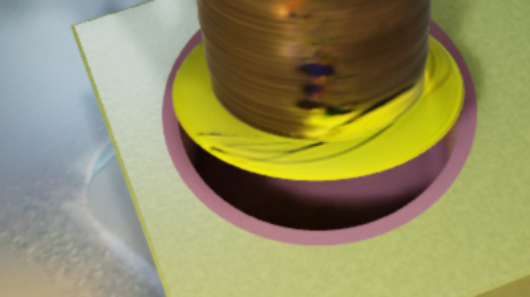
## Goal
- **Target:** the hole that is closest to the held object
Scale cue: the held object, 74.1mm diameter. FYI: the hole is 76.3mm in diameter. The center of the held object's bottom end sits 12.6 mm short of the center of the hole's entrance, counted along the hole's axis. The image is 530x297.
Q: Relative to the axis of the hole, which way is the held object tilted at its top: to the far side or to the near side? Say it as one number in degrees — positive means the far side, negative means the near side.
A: 19
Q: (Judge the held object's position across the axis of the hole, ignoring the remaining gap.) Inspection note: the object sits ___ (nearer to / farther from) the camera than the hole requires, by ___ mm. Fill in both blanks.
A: Nearer to, 3 mm
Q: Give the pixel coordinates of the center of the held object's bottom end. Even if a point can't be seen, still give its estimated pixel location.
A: (318, 86)
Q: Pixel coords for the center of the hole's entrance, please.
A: (319, 103)
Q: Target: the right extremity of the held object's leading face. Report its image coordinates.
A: (462, 83)
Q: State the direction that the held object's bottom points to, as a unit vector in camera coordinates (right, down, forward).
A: [0.01, 0.71, 0.71]
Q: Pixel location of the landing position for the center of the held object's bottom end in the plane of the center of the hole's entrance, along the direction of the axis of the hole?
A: (319, 113)
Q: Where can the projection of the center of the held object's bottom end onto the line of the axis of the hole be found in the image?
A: (318, 76)
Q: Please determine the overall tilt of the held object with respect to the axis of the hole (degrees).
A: 19
